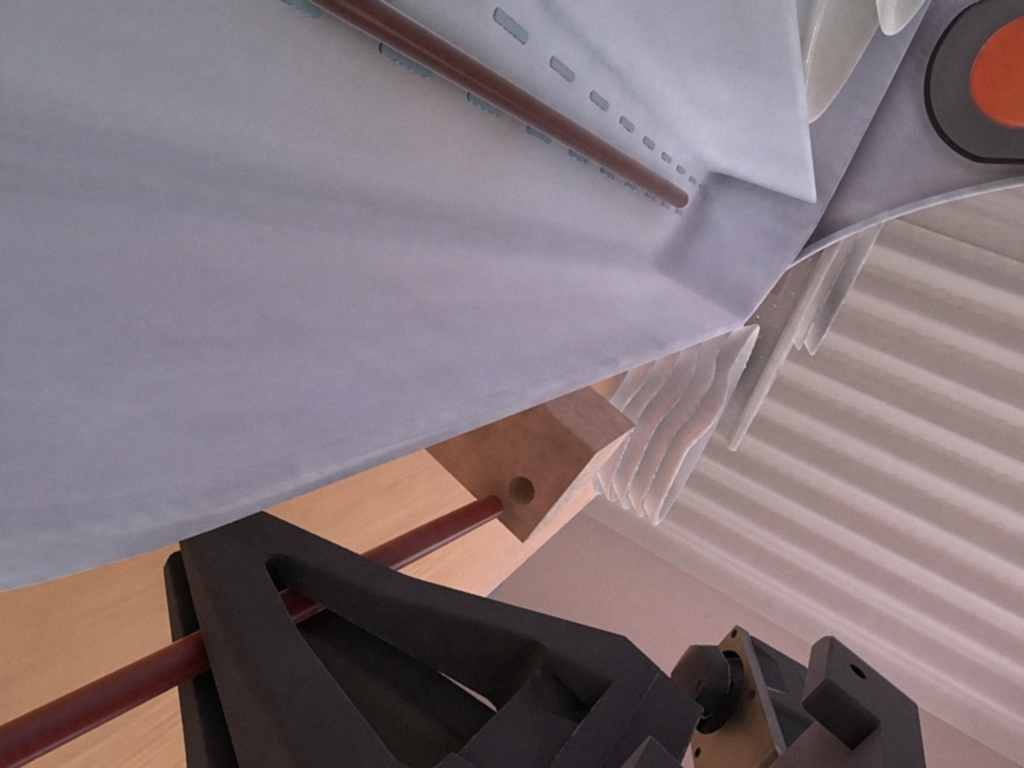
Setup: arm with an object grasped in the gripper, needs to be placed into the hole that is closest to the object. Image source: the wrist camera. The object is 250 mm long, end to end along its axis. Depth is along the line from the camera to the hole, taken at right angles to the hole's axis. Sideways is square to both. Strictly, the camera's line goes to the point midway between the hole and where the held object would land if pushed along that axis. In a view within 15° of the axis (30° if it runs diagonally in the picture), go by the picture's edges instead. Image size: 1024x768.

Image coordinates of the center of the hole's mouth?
[521, 490]
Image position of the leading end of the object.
[492, 506]
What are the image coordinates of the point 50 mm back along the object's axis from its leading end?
[376, 563]
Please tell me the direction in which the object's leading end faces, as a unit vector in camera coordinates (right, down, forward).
[0.46, -0.08, 0.89]
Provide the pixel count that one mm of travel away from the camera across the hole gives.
3.2
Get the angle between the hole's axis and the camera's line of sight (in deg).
30°
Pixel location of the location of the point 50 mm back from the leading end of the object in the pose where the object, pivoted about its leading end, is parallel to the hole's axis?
[382, 576]
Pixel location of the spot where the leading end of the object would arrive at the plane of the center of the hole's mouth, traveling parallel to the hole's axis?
[496, 503]
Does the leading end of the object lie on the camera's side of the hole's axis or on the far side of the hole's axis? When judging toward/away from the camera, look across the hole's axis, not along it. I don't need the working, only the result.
Far side
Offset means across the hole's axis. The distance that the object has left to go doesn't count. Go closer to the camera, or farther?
Closer.
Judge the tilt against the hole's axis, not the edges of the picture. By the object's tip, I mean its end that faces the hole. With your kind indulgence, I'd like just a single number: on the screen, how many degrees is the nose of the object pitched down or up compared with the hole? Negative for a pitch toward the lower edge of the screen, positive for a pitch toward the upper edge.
-3°
